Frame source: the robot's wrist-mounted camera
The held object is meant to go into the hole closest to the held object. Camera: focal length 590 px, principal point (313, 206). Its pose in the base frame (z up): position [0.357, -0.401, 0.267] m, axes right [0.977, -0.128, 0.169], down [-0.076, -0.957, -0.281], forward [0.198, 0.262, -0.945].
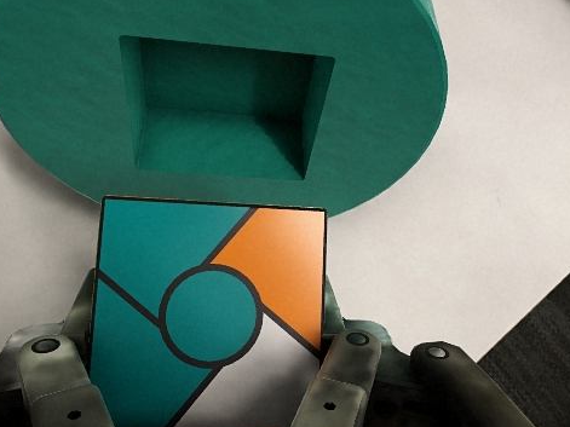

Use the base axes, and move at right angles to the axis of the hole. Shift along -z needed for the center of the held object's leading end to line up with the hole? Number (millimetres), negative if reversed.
-3.6

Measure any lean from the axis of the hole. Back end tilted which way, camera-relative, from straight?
Away from the camera.

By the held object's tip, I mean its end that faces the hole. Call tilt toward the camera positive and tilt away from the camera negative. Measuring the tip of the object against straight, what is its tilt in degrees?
+25.8°

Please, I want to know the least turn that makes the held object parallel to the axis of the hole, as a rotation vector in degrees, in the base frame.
[-26, 4, 0]

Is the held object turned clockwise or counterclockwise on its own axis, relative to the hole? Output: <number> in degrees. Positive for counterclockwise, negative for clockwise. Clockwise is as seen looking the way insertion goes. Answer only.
0.1

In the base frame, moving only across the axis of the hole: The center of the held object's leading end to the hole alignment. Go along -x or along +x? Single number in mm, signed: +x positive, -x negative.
0.9

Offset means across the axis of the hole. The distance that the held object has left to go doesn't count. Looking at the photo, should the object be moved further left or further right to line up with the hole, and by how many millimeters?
Further right, 0.8 mm

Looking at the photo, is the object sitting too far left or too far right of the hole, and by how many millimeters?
Too far left, 0.8 mm

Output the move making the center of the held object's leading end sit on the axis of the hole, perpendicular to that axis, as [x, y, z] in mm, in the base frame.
[0.9, 1.0, 3.6]

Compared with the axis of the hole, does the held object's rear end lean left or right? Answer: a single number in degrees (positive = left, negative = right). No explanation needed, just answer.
0.0

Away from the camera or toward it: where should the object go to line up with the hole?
Toward it

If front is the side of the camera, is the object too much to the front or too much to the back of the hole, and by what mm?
Too much to the back, 3.7 mm.

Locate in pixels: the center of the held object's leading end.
(217, 215)

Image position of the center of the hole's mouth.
(225, 119)

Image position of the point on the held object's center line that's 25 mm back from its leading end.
(212, 298)

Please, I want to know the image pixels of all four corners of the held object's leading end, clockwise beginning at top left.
(100, 194), (328, 207), (298, 230), (131, 221)

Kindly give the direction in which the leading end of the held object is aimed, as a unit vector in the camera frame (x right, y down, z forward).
[0.03, -0.99, 0.15]

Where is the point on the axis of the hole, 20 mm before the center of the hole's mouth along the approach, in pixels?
(222, 166)

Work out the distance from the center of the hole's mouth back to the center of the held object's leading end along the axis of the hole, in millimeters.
35.8

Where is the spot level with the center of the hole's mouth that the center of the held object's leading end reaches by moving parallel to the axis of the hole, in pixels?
(222, 126)
